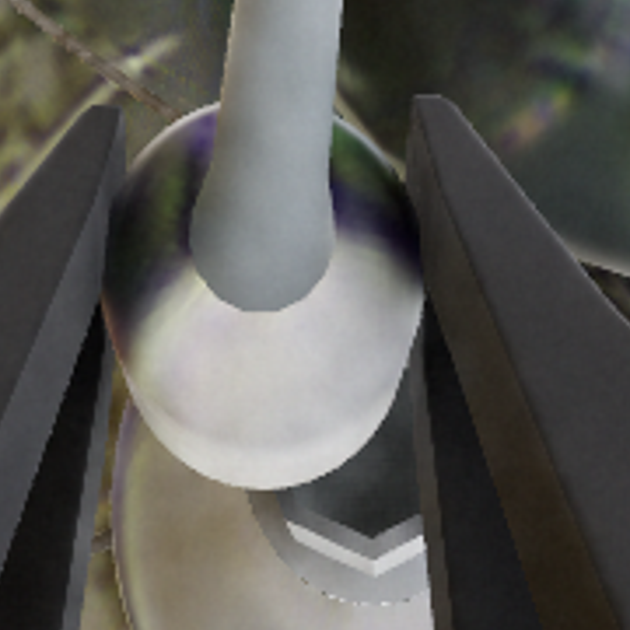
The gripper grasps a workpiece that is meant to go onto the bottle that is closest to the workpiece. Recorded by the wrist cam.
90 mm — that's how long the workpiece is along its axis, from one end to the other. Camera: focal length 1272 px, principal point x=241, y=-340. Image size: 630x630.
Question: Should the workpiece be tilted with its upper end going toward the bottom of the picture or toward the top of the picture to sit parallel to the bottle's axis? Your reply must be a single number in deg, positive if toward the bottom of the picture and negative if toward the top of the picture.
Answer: 1
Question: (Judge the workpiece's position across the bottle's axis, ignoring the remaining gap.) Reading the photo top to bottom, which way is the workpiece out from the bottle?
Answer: Toward the top
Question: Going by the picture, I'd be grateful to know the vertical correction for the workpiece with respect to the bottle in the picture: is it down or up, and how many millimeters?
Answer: Down, 7 mm
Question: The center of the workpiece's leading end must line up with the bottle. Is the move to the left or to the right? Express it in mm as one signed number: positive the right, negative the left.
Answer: 8
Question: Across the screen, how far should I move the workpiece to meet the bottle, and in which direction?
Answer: 8 mm to the right
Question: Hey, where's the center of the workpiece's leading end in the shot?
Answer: x=262, y=319
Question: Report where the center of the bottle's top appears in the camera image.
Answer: x=364, y=420
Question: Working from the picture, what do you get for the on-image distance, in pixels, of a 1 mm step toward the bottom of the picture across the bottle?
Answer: 13.2
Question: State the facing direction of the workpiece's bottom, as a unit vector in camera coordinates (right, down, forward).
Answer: [0.01, 0.66, 0.75]
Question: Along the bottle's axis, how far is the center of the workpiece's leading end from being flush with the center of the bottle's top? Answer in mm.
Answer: Can't tell exactly when looking along the axis: about 0 to 12 mm. A look from the side would settle it.
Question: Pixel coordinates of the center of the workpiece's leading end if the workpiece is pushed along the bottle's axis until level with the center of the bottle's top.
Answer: x=267, y=335
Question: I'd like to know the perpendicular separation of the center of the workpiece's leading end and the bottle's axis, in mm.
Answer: 11
